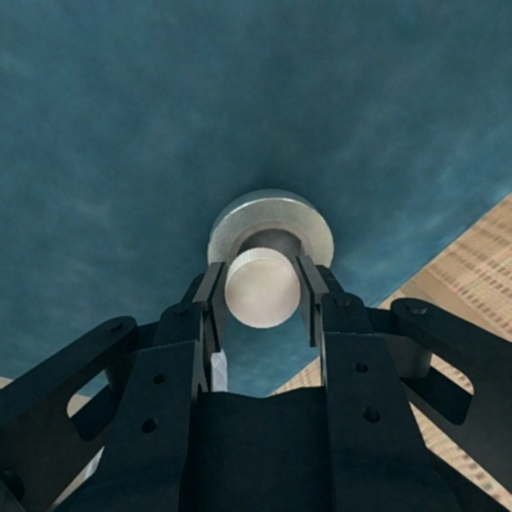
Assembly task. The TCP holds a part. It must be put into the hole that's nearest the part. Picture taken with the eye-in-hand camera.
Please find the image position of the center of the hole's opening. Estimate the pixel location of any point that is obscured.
x=271, y=259
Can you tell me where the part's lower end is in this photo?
x=261, y=280
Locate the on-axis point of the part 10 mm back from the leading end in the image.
x=262, y=288
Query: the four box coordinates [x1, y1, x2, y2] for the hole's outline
[236, 228, 305, 286]
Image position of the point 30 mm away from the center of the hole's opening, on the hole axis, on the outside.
x=280, y=298
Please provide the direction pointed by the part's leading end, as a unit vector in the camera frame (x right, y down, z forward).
[-0.03, -0.24, 0.97]
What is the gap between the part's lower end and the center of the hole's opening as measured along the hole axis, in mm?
14
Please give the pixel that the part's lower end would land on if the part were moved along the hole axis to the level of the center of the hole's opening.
x=258, y=264
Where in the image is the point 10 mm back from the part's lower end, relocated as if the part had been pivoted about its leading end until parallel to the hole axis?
x=263, y=294
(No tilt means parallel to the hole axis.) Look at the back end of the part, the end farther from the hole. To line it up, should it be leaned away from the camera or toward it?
Away
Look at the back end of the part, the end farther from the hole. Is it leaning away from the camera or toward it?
Toward it
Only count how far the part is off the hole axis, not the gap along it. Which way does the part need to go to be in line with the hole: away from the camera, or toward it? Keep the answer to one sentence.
It needs to go toward the camera.
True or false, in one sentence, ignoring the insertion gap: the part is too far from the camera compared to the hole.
True, it is too far from the camera.
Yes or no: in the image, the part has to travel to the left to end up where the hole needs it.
No
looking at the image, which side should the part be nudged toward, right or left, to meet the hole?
right
